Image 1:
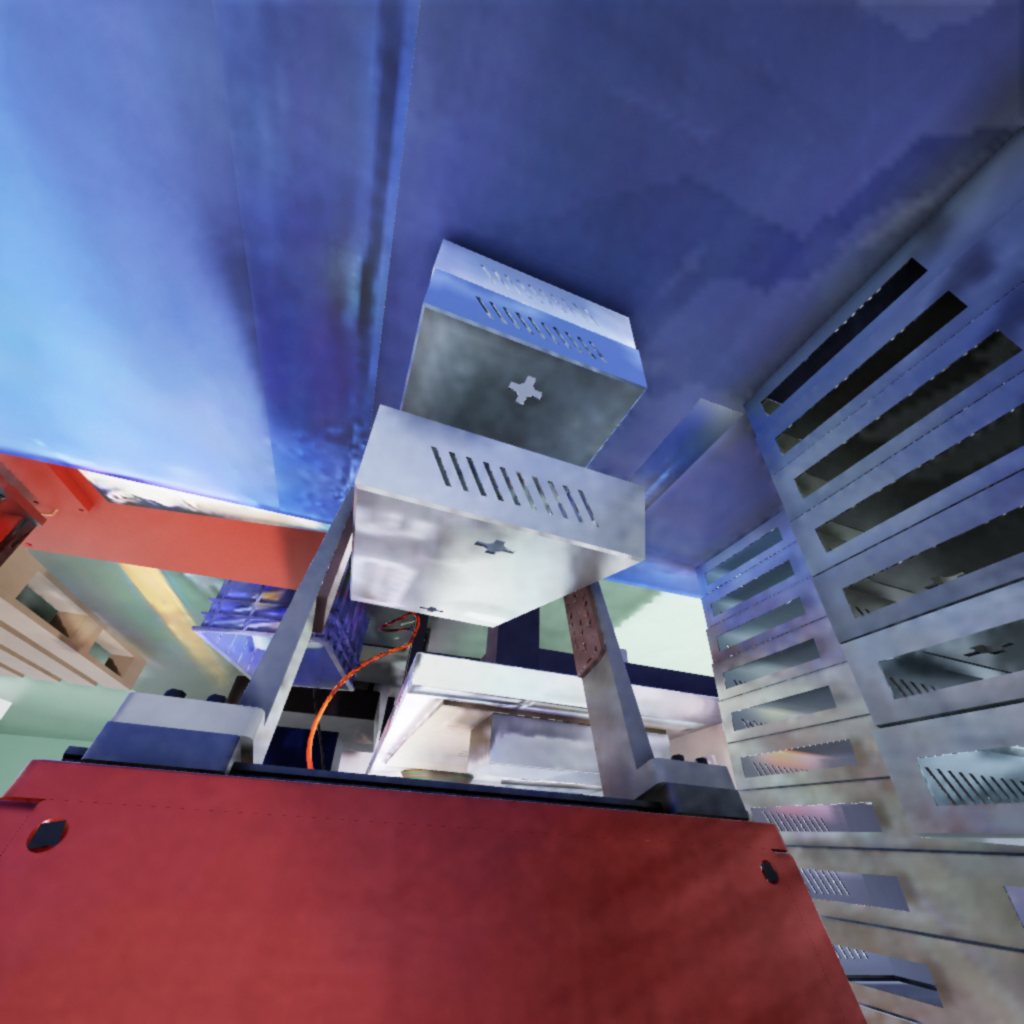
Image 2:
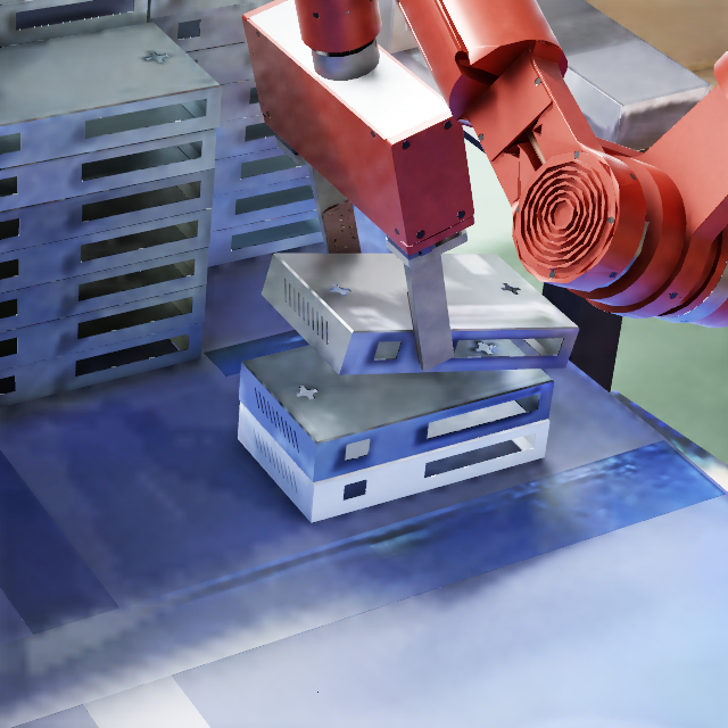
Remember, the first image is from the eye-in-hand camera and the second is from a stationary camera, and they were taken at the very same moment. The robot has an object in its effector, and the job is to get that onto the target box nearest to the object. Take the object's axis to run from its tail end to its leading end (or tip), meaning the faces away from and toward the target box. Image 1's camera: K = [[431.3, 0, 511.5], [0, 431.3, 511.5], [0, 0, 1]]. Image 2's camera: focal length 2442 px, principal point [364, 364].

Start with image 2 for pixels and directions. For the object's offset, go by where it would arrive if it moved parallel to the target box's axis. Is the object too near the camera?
No
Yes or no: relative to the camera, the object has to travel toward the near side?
Yes
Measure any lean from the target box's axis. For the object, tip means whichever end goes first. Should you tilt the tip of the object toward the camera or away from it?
away
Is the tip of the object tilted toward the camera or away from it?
toward
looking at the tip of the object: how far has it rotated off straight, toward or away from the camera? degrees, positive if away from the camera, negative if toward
-7°
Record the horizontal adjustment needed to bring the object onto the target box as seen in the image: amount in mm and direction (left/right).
7.2 mm left
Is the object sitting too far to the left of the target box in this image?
No
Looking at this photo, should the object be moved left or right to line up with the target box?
It should be moved left.
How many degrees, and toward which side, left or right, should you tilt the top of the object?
11 degrees, left
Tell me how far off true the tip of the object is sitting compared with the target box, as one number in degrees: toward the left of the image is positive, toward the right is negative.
11°
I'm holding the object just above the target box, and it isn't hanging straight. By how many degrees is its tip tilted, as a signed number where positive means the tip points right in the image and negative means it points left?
-11°
